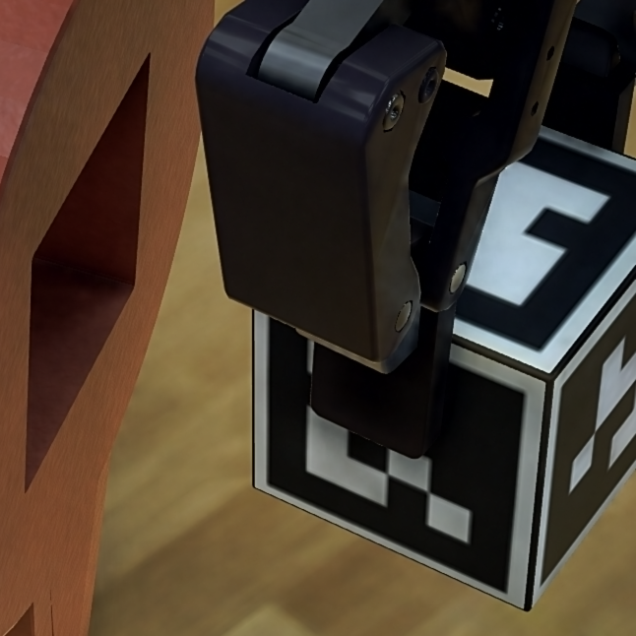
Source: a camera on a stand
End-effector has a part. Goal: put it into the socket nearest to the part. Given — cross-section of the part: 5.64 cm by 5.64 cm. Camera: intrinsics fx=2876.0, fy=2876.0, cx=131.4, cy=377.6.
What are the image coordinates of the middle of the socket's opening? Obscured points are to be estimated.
(87, 273)

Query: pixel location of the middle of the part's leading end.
(333, 282)

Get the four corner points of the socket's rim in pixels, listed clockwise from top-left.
(150, 49), (134, 286), (24, 495), (31, 257)

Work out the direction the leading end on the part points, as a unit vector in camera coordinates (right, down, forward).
[-0.83, -0.37, 0.42]

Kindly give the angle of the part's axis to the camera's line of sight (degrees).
68

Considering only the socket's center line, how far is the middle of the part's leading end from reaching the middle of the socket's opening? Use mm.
41.9 mm

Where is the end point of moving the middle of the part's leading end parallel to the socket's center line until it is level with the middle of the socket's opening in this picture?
(113, 221)

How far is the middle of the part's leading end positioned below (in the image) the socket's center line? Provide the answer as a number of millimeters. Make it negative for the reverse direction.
-10.3

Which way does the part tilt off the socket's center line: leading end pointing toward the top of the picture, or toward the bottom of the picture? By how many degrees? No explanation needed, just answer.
7° up

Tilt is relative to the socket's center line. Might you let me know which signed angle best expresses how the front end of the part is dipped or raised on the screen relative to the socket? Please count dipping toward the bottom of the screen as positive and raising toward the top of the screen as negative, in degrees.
-7°

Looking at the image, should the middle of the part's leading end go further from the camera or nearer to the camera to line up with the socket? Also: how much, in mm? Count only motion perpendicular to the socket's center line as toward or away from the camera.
8.7 mm nearer

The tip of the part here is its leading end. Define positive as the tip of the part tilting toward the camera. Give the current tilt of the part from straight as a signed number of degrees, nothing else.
-13

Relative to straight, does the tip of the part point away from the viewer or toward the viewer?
away
